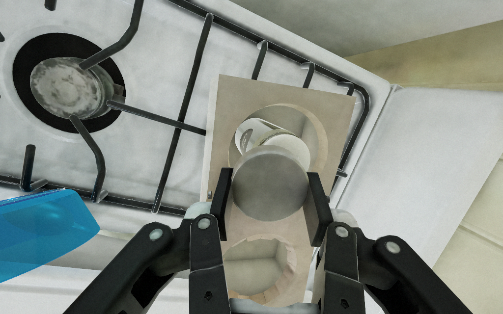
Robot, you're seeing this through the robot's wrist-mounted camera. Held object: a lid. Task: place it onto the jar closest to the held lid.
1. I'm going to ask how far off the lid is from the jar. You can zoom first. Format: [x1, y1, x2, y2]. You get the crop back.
[180, 60, 360, 240]
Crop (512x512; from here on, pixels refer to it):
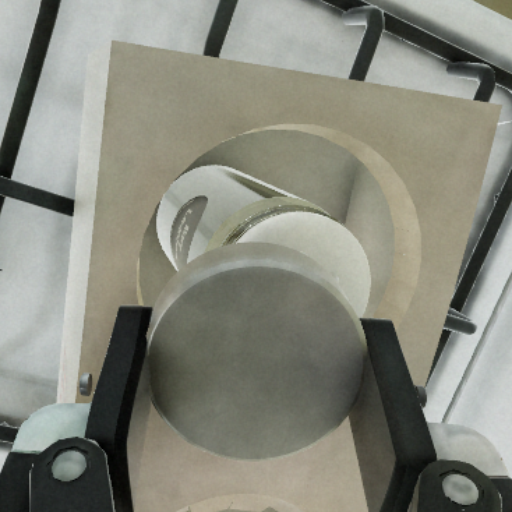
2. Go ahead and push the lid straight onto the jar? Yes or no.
No. Tilt the lid's tail end 14° right and 2° up in the image, pivoting on its leading end. Shift the lid 16.6 mm right and 4.3 mm up in the image. Then push it straight on.
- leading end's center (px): [251, 339]
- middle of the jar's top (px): [298, 294]
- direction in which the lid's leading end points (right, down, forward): [0.01, -0.33, 0.95]
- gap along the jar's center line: 14.5 mm
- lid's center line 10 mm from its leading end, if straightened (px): [265, 358]
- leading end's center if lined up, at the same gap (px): [323, 315]
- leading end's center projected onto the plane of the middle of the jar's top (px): [232, 316]
